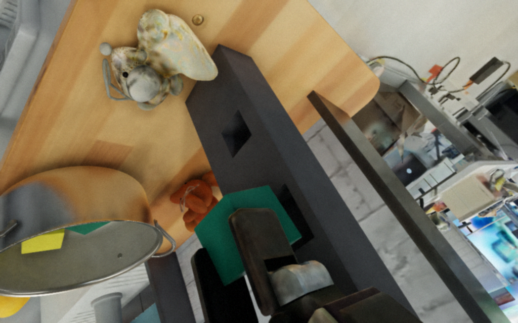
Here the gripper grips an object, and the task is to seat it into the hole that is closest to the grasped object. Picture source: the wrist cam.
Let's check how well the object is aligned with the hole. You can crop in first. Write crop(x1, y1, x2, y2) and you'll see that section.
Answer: crop(210, 130, 360, 280)
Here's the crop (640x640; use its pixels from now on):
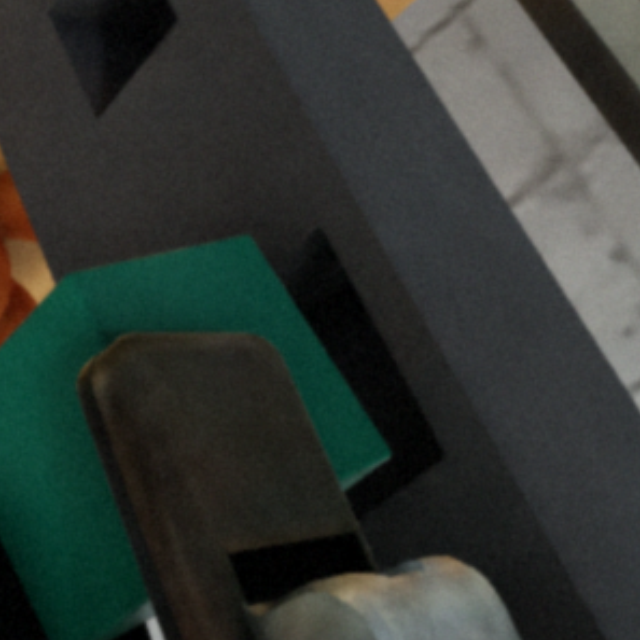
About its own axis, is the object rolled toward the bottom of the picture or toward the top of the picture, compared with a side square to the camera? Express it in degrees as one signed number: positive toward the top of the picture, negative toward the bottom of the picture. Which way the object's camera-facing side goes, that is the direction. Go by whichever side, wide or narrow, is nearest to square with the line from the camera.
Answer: 14
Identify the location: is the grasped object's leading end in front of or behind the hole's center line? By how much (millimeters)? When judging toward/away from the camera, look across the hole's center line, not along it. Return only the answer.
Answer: Behind, 0.7 mm
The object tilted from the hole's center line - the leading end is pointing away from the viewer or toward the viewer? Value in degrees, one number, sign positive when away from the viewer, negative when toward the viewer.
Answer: 5
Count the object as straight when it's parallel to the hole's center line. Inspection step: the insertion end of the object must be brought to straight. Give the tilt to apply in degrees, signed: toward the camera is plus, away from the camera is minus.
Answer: 5°
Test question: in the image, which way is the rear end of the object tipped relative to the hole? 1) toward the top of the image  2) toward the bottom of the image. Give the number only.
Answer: 2
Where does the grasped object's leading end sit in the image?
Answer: [242, 405]
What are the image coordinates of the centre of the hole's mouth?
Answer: [299, 403]
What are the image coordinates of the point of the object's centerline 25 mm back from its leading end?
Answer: [90, 464]
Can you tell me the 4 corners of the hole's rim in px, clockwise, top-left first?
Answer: [180, 360], [320, 225], [446, 456], [277, 579]
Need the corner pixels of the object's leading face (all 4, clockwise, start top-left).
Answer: [113, 364], [250, 231], [395, 453], [234, 573]
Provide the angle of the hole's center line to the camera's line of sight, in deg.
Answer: 43°
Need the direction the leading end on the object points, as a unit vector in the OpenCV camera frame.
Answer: [0.63, -0.07, 0.77]
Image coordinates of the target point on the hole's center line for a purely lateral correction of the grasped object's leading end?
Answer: [246, 410]
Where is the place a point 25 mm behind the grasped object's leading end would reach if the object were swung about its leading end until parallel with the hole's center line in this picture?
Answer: [70, 426]
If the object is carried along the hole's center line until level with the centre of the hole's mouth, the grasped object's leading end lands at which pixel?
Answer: [294, 398]
